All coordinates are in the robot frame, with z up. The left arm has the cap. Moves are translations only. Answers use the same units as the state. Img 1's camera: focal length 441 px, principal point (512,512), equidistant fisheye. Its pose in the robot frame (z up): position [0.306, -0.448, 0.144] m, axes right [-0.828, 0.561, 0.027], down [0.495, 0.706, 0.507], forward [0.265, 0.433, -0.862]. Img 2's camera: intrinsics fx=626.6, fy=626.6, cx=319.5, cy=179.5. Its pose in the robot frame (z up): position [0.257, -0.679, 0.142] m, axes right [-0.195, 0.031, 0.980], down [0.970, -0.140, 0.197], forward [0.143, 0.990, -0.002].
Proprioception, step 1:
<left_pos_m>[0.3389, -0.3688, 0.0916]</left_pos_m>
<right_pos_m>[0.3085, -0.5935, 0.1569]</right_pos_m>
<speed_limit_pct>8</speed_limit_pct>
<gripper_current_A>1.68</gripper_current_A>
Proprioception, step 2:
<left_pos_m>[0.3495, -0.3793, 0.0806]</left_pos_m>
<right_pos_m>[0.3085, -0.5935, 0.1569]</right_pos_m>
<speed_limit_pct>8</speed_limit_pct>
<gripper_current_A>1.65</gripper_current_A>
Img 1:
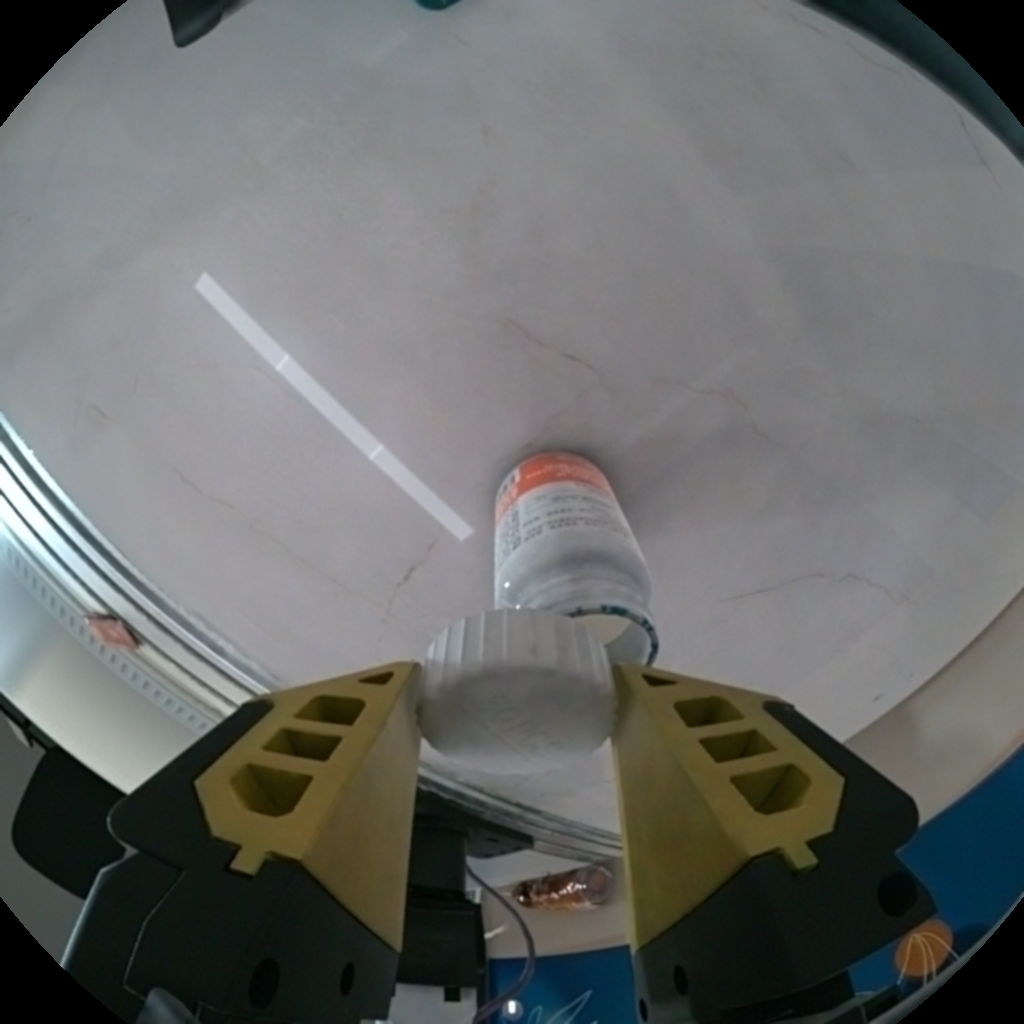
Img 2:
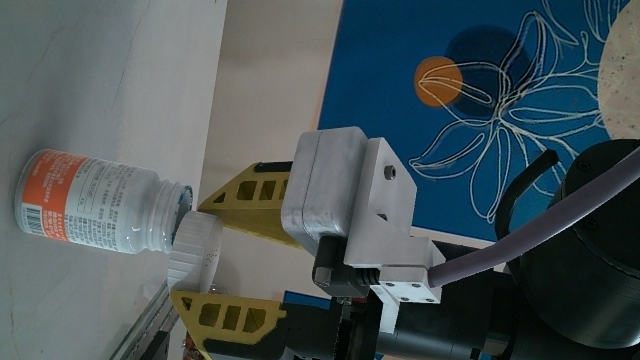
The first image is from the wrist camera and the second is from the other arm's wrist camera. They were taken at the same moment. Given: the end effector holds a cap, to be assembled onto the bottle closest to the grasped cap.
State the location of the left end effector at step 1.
[0.3389, -0.3688, 0.0916]
